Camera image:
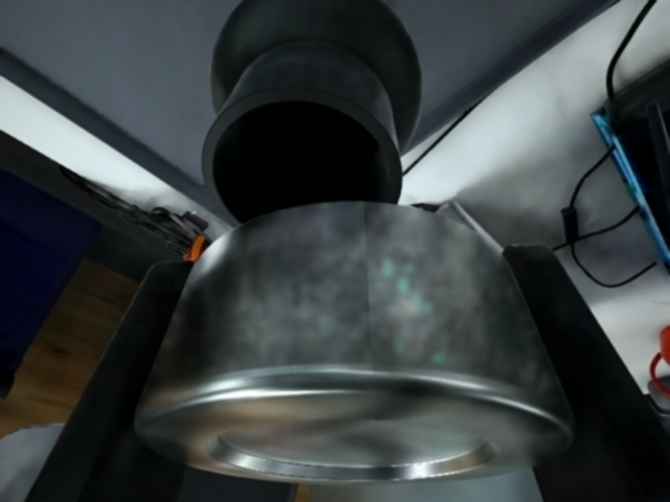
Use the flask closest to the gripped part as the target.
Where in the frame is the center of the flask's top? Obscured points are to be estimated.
x=302, y=189

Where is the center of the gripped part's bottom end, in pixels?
x=348, y=318

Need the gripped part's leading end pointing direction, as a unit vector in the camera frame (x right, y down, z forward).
[0.02, -0.75, 0.66]

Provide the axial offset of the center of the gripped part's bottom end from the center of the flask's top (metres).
0.034 m

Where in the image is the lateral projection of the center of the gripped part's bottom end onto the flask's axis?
x=283, y=305

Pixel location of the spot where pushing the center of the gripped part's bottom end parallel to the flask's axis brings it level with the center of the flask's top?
x=349, y=201

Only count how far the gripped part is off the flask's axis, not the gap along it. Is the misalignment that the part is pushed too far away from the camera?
Yes

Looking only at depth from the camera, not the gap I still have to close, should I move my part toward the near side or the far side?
Toward the near side.

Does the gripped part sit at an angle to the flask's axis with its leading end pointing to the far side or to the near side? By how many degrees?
Near side, 1°
